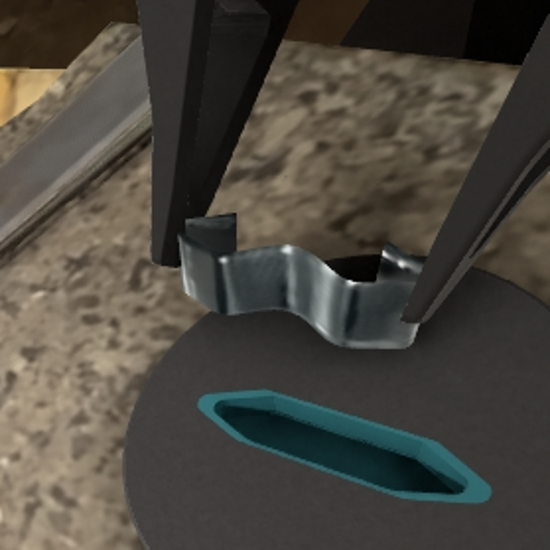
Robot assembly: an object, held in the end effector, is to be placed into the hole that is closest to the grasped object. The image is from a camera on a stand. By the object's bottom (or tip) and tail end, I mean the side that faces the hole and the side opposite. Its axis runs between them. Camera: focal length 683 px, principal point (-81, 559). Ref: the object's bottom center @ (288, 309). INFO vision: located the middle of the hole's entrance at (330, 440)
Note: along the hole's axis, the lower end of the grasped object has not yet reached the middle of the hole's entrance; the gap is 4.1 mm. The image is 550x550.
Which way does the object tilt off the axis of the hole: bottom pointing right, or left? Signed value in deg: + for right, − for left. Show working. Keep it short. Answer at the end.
Bottom at (288, 309)
20 mm back along its center line: (293, 257)
If it were straight, that would be at (285, 266)
The difference has a component of 9.0 px right
At about 4.74 px/mm, that's 9.0 / 4.74 = 1.9 mm
Its tail end leans asin(1.9 / 20) = 5° that way, so its bottom points left
Answer: -5
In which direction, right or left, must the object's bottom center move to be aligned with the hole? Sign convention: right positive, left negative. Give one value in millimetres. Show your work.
Bottom at (288, 309), hole at (330, 440)
Gap along the axis ≈ 4.1 mm
Pushed straight in, it lands at (289, 317)
Its miss has a component of 34.6 px left
Scale that way ≈ 4.36 px/mm
Offset = 34.6 / 4.36 = 7.9 mm
Answer: 7.9
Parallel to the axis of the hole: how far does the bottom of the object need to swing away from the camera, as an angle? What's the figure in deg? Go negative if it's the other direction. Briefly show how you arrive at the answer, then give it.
If it were straight, the object would be seen about 31° from end-on
It's seen about 38° from end-on
Its tail end leans 38 - 31 = 7° away from the camera, so its bottom points towards the camera
Answer: 7
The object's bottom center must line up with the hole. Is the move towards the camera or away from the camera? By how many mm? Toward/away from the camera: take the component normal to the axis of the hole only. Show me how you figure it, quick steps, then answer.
Bottom at (288, 309), hole at (330, 440)
Gap along the axis ≈ 4.1 mm
Pushed straight in, it lands at (289, 317)
Its miss has a component of 128.2 px away from the camera
Scale that way ≈ 3.43 px/mm
Offset = 128.2 / 3.43 = 37.4 mm
Answer: 37.4 mm towards
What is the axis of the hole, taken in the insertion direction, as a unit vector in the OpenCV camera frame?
[0.50, 0.23, 0.84]
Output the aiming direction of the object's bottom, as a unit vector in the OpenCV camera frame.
[0.40, 0.34, 0.85]
